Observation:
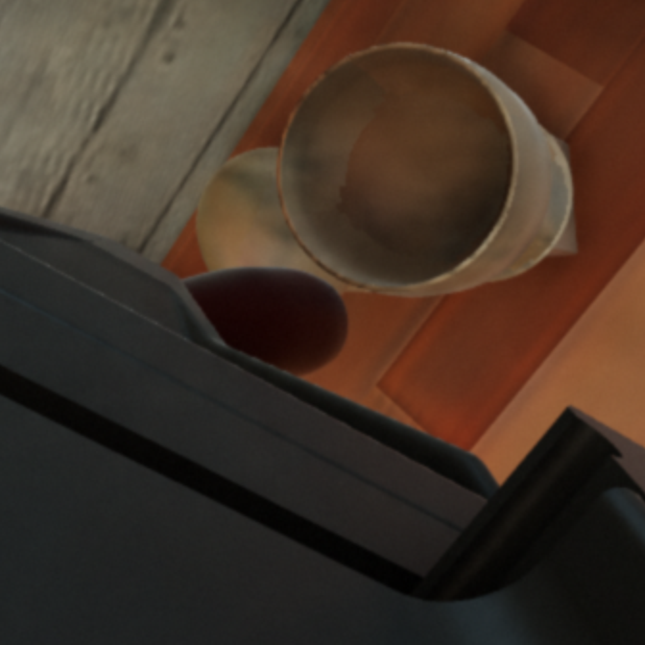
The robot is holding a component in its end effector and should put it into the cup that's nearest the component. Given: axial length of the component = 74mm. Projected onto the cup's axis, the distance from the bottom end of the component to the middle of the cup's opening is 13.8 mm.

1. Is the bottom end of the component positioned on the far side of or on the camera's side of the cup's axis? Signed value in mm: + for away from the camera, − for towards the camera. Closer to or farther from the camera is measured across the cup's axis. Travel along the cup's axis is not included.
+6
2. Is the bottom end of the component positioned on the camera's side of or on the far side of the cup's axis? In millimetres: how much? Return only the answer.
6 mm to the far side
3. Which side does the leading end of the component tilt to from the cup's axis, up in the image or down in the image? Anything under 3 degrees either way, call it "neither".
neither
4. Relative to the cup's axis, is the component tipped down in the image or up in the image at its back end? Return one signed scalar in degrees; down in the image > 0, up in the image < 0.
0
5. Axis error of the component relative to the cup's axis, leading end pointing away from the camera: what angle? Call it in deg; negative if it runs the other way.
-1
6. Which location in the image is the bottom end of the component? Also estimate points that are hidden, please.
(306, 322)
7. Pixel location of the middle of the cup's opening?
(387, 166)
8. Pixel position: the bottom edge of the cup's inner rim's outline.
(374, 285)
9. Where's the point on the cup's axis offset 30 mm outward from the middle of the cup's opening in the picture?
(316, 144)
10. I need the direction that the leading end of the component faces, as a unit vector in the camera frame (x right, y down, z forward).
[0.61, 0.12, 0.79]
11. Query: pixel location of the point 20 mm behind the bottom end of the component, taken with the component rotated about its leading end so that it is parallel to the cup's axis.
(249, 324)
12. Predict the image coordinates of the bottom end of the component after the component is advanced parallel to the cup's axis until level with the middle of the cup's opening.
(338, 321)
